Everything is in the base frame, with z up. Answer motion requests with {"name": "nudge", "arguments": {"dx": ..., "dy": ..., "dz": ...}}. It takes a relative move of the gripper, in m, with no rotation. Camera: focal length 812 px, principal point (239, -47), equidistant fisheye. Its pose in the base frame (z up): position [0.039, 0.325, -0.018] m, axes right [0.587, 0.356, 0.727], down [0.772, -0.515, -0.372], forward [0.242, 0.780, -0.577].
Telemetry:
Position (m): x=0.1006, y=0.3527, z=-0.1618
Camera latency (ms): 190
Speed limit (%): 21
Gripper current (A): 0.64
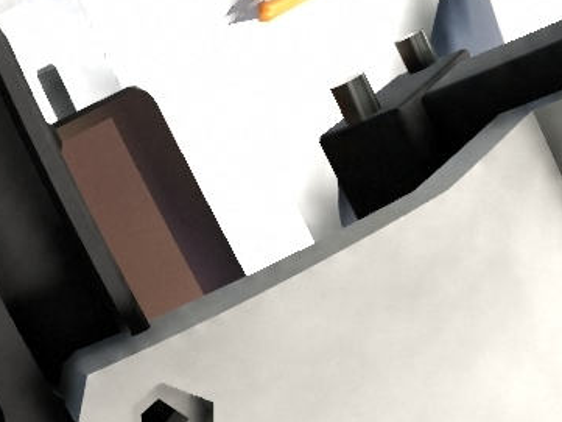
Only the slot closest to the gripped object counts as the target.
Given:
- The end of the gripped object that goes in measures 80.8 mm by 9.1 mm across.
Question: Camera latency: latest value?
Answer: 190 ms

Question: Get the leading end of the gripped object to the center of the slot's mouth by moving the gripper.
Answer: {"name": "nudge", "arguments": {"dx": -0.0128, "dy": 0.0063, "dz": -0.0355}}
